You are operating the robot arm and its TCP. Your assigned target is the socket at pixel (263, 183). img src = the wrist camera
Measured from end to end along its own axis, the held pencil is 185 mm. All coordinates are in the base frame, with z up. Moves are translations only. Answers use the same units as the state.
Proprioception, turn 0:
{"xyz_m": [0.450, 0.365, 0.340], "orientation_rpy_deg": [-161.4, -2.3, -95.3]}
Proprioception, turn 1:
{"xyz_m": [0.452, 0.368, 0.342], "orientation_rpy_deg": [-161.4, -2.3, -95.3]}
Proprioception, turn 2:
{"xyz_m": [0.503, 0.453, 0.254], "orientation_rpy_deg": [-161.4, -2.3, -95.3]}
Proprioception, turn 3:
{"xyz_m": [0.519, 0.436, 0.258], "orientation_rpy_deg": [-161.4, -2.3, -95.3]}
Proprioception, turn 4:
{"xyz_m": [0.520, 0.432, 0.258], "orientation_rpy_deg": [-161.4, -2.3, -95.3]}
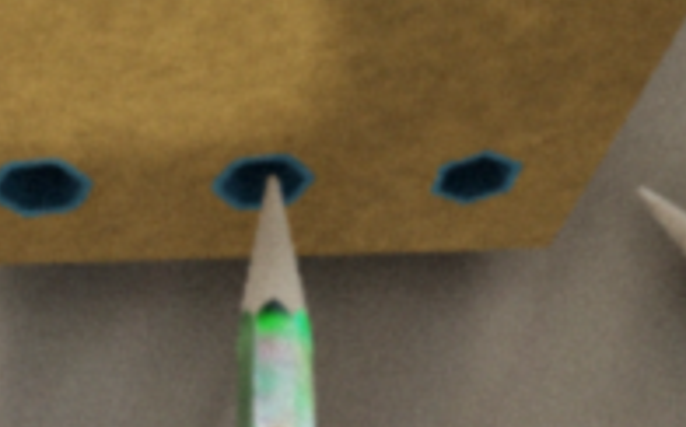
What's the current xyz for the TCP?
[0.520, 0.432, 0.258]
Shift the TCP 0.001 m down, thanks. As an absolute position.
[0.520, 0.432, 0.257]
